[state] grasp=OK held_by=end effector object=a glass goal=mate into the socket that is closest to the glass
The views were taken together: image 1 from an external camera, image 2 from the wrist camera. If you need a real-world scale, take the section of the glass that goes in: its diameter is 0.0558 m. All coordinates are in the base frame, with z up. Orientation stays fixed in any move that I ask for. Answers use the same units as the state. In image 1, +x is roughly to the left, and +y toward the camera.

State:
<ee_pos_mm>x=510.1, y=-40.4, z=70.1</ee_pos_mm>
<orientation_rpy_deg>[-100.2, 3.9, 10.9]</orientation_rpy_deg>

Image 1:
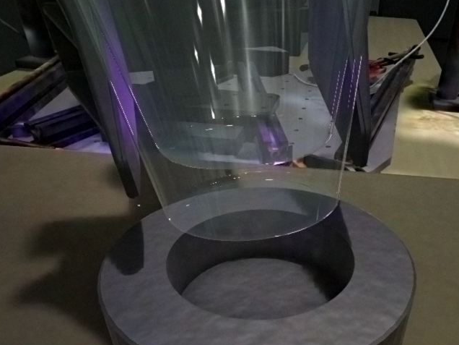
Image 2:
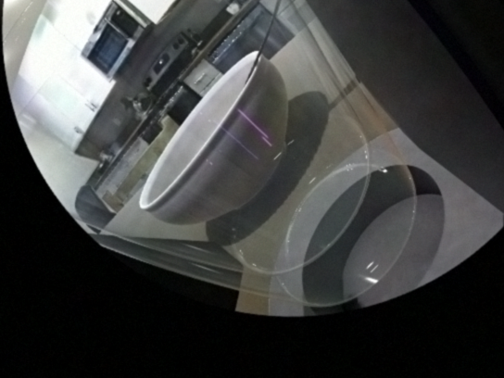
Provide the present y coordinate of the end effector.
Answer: -40.4 mm
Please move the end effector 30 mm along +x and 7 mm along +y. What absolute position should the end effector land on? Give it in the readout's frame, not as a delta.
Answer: x=540.1, y=-33.4, z=70.1
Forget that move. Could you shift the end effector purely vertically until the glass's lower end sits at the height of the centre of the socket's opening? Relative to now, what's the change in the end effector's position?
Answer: x=0.0, y=0.0, z=-15.2
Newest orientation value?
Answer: [-100.2, 3.9, 10.9]
